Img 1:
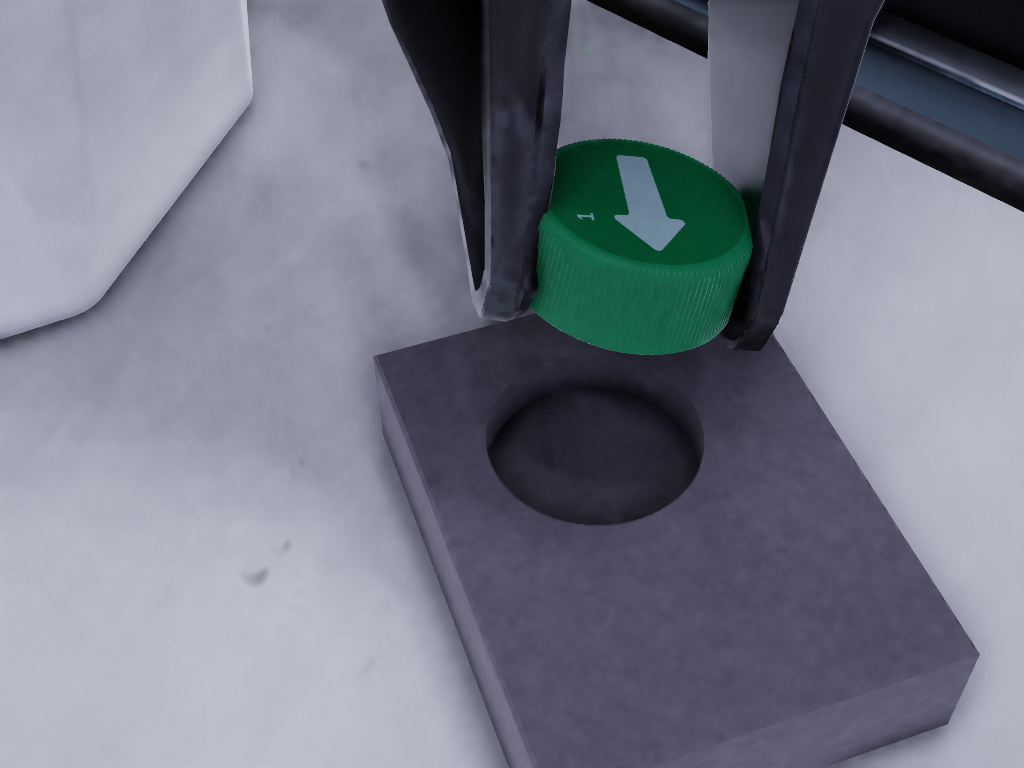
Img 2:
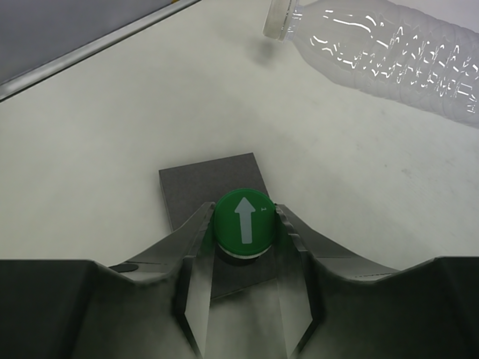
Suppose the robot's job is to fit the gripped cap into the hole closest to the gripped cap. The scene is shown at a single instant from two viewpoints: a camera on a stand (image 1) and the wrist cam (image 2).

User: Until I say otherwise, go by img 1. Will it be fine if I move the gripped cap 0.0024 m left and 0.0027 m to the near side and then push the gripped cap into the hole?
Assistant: No. Tilt the gripped cap's upper end 10 degrees left and 8 degrees to the near side, pivoting on its bottom. Then make that move, and guide it straight in.

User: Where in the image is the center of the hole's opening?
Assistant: (594, 435)

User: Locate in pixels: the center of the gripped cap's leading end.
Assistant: (621, 279)

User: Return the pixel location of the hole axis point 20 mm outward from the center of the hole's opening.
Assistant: (599, 342)

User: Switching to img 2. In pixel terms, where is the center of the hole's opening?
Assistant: (238, 237)

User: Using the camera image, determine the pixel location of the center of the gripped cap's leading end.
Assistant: (244, 225)

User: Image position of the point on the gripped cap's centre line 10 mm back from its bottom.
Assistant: (245, 221)

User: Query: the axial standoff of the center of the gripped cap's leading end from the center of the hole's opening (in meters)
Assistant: 0.0293

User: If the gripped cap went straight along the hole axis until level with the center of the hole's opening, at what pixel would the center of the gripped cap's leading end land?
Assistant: (233, 241)

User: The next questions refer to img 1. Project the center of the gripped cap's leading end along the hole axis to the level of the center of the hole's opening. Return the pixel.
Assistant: (612, 421)

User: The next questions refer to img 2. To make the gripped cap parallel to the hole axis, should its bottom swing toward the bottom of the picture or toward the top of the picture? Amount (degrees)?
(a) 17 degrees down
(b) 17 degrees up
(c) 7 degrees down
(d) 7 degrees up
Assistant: c

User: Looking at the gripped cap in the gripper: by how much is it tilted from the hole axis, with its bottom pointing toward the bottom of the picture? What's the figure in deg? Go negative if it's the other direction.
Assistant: -7
